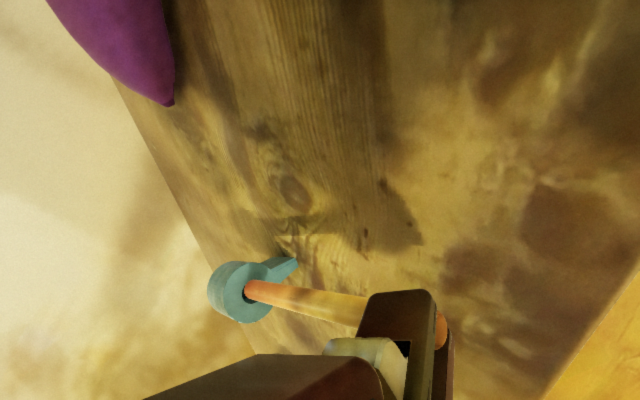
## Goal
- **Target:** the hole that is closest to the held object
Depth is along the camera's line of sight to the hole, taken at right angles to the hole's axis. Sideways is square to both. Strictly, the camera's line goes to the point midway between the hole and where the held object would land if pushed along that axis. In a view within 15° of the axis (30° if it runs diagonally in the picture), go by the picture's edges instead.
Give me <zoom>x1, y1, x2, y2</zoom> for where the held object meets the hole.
<zoom>200, 240, 300, 340</zoom>
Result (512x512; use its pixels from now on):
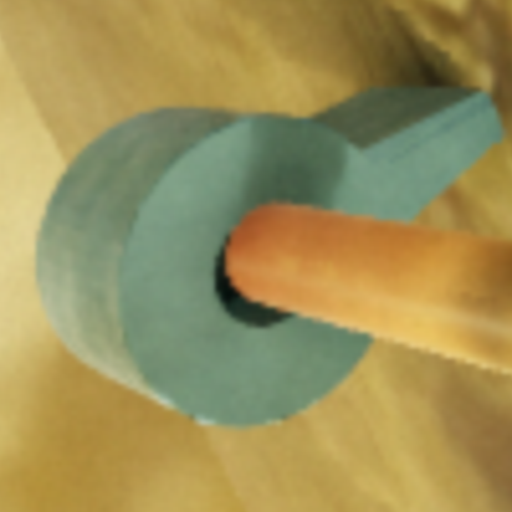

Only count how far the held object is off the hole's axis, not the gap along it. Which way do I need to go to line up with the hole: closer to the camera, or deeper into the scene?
Deeper into the scene.

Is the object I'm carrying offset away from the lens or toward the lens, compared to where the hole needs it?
It's offset toward the lens.

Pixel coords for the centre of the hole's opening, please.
x=268, y=268

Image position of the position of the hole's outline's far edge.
x=316, y=281

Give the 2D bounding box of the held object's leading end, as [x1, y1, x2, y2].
[221, 204, 303, 296]

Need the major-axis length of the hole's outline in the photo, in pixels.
120 px

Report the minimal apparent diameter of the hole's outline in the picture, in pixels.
100 px

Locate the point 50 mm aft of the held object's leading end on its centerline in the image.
x=488, y=299

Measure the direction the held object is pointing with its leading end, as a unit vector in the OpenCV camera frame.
[-0.63, 0.14, 0.76]

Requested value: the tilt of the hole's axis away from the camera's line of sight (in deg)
26.2°

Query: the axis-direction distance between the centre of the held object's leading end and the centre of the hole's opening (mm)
0.1 mm

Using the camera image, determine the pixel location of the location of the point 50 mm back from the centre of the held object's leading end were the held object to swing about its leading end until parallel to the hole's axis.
x=479, y=306

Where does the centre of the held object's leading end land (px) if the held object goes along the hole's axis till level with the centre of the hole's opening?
x=262, y=250

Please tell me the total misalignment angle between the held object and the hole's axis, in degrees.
1.4°

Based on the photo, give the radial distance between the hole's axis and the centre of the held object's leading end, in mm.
2.4 mm
